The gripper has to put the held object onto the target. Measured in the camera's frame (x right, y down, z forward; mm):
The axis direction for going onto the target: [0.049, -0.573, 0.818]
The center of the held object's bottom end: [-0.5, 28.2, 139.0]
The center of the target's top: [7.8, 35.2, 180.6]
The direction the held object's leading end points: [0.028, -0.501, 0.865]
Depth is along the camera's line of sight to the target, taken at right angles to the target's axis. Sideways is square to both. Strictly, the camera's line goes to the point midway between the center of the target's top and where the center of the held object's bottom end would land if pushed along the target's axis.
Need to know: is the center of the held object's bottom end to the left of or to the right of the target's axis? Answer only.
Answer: Left

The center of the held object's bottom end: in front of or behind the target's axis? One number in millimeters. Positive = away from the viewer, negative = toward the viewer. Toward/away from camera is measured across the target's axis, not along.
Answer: -29.5

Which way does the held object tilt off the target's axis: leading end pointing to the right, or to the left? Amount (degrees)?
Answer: Left, 1°

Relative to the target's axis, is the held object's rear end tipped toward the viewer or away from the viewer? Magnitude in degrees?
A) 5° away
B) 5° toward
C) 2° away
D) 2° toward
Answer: B
